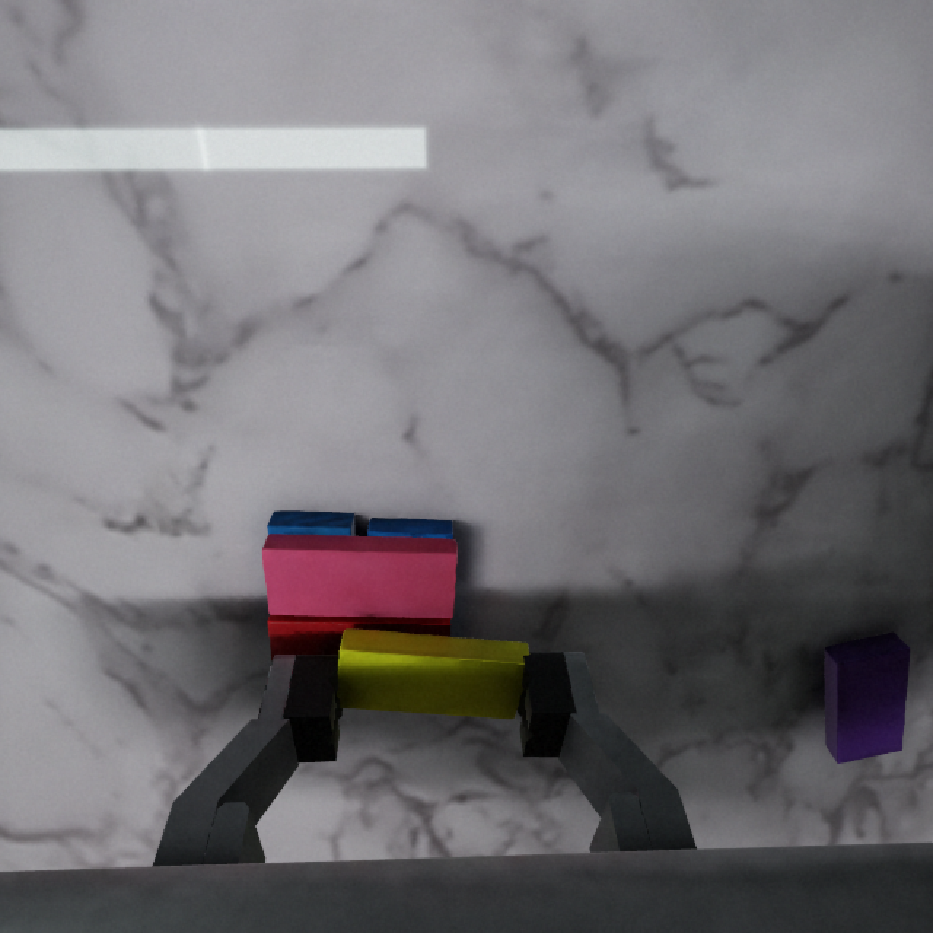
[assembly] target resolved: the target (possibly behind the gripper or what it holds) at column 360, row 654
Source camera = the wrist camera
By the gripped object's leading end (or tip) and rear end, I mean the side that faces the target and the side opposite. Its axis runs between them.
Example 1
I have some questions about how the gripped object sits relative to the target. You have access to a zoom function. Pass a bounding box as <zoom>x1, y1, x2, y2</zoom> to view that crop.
<zoom>150, 433, 650, 933</zoom>
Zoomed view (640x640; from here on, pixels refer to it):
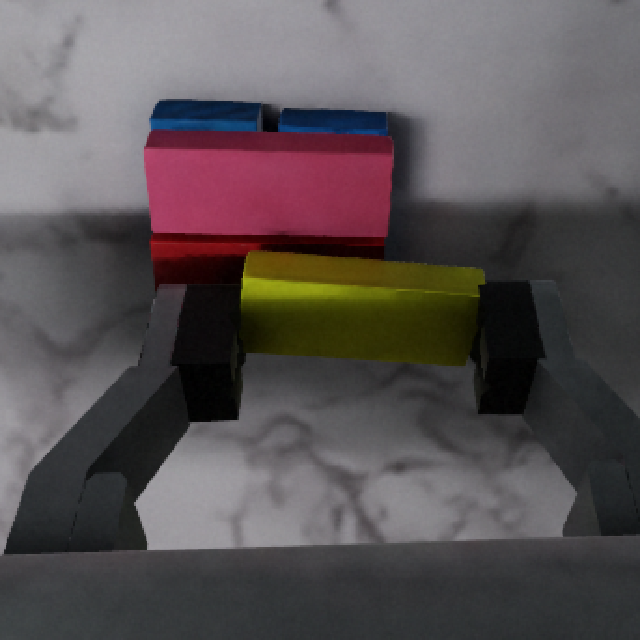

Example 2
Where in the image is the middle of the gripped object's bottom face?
(360, 294)

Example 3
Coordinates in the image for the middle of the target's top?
(269, 283)

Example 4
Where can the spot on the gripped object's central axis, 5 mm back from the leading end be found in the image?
(360, 316)

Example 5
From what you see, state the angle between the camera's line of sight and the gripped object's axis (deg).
49

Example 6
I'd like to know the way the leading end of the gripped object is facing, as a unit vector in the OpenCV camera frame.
[-0.06, -0.52, 0.85]

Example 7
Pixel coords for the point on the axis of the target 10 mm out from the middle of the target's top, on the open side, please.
(263, 324)

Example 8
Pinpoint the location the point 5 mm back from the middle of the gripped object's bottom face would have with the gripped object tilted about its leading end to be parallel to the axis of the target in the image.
(360, 315)

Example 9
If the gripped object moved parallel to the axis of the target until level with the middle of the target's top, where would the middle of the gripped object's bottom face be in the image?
(360, 281)

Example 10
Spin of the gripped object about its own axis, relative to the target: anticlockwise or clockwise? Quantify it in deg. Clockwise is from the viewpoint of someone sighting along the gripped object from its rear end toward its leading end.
6° clockwise

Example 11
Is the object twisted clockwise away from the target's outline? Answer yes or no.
Yes

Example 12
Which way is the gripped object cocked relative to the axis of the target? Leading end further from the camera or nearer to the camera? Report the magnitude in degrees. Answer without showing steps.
4° nearer

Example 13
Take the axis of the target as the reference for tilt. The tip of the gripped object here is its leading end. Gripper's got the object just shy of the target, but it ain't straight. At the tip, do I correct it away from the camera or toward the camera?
Away

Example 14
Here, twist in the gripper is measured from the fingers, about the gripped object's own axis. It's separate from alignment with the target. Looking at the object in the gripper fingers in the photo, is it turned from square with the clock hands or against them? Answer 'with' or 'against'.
with

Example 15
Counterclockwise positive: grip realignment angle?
+7°

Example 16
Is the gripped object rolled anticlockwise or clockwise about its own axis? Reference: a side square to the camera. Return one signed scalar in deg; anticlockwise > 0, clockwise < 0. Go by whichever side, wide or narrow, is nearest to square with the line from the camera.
-8

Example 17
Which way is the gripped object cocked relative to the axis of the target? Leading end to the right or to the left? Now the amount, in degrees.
1° left
